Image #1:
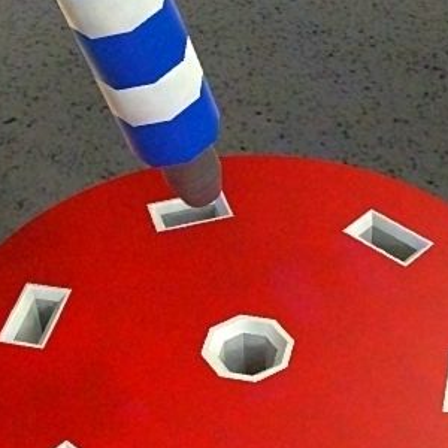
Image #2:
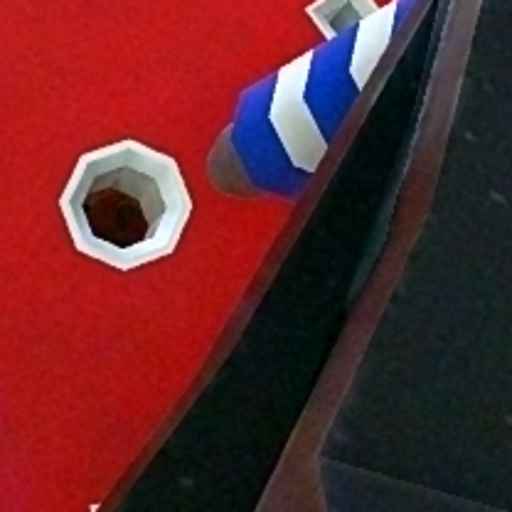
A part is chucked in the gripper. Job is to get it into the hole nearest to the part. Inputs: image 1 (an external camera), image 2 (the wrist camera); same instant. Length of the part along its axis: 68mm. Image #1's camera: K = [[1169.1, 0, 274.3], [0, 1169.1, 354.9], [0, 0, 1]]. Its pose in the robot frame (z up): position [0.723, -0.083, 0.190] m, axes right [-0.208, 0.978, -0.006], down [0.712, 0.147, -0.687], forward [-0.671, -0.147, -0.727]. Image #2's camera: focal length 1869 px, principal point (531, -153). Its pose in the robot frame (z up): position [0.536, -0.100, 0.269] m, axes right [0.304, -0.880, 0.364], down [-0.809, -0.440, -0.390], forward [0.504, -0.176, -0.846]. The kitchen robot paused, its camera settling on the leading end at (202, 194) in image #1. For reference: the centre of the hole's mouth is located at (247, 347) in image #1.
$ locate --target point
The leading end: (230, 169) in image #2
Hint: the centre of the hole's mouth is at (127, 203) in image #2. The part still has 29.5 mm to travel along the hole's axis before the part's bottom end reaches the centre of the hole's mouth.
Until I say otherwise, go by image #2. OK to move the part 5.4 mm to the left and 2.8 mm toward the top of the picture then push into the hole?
Not yet. Tilt the part's upper end 16 deg to the left and 3 deg toward the bottom of the picture, pivoting on its leading end. Then make that move, and push it straight in.
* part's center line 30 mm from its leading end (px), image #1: (127, 24)
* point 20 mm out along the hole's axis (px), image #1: (244, 253)
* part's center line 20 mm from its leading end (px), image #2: (334, 113)
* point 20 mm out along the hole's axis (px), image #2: (161, 160)
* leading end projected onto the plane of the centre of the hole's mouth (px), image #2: (172, 232)
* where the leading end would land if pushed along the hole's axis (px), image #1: (212, 338)
